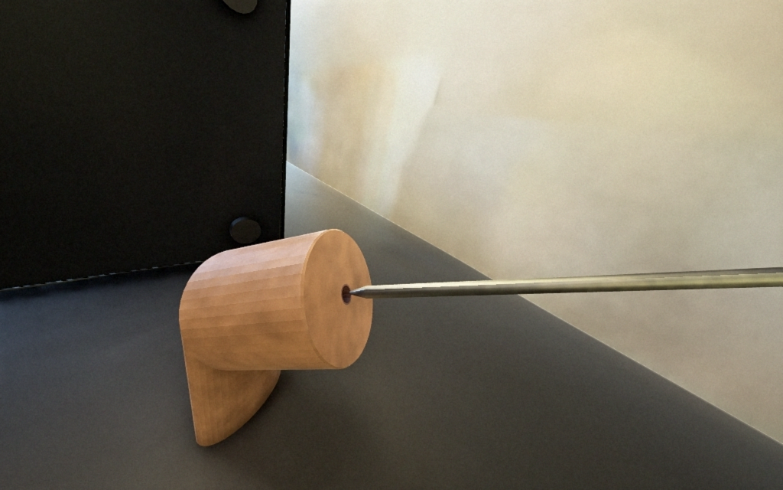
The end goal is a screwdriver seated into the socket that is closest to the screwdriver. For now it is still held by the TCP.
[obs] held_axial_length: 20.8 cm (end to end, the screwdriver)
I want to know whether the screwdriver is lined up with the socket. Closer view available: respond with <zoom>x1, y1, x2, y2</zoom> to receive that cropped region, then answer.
<zoom>310, 270, 410, 370</zoom>
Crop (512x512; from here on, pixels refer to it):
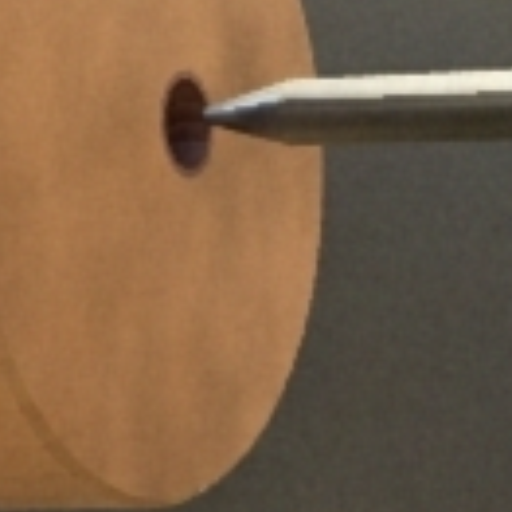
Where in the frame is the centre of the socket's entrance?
(188, 123)
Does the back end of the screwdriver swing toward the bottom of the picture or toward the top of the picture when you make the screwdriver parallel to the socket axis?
up
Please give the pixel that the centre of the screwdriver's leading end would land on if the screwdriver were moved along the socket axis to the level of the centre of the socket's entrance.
(200, 117)
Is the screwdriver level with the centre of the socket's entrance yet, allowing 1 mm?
yes
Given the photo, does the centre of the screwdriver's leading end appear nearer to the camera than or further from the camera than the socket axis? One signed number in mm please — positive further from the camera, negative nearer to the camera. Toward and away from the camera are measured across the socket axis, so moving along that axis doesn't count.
2
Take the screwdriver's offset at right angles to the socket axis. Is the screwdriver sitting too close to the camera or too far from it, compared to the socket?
Too far
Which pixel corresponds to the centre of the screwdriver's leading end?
(207, 116)
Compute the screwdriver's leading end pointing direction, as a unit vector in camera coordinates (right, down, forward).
[-0.95, 0.09, 0.31]
